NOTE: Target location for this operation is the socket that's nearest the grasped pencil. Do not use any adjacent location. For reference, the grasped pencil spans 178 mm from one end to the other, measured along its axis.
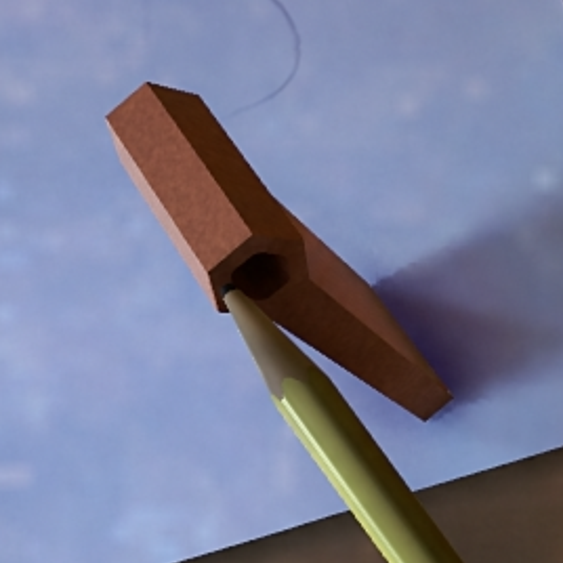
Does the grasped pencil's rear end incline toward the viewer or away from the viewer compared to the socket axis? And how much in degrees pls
19° away
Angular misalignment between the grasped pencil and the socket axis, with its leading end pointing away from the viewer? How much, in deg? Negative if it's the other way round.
-19
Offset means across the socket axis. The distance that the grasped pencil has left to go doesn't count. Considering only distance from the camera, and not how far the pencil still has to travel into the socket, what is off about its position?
It is too close to the camera
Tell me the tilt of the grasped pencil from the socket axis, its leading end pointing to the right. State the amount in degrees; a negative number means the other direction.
-2
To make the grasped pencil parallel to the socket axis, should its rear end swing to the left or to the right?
Left
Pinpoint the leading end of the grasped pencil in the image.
(224, 284)
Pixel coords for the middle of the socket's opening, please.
(261, 276)
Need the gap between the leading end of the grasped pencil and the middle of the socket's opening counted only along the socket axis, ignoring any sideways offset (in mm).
2
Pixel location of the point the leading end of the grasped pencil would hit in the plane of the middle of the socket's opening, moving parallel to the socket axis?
(219, 277)
